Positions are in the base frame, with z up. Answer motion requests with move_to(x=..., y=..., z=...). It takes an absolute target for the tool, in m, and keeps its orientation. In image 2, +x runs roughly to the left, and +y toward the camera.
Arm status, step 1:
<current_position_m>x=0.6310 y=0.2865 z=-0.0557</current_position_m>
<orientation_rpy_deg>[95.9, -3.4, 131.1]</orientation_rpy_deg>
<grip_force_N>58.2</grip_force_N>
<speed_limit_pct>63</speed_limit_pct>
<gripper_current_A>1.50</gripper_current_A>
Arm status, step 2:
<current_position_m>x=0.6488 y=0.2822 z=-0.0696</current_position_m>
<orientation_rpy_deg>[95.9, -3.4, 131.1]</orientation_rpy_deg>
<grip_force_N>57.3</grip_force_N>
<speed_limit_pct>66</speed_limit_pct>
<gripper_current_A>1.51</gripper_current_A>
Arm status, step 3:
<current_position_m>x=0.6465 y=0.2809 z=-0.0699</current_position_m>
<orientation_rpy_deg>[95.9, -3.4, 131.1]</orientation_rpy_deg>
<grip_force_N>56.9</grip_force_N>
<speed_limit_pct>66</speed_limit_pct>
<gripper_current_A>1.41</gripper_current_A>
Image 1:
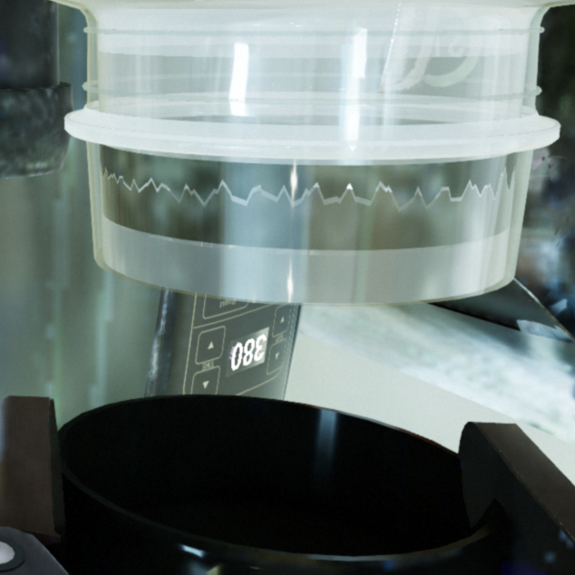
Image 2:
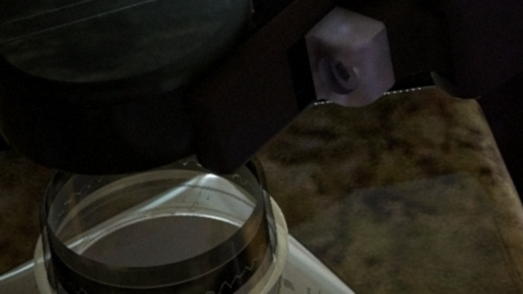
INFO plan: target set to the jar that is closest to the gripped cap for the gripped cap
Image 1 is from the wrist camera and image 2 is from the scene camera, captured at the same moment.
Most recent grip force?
56.9 N
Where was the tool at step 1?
x=0.6310 y=0.2865 z=-0.0557
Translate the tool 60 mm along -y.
move_to(x=0.6465, y=0.2209, z=-0.0699)
